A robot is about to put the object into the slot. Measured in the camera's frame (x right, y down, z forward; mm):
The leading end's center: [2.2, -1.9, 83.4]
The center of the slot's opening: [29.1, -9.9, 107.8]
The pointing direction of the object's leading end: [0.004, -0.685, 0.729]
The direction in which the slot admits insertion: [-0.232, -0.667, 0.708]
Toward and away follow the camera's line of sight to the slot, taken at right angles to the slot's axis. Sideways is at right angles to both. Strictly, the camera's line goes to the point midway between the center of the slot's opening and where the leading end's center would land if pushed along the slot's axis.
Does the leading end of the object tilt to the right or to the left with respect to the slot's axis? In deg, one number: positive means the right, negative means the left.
12
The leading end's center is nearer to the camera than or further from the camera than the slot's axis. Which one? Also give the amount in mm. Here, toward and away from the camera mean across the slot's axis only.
24.3 mm nearer
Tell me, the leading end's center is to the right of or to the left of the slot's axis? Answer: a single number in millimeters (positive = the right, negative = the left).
-22.8
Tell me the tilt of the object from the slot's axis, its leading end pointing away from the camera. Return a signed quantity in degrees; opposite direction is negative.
7
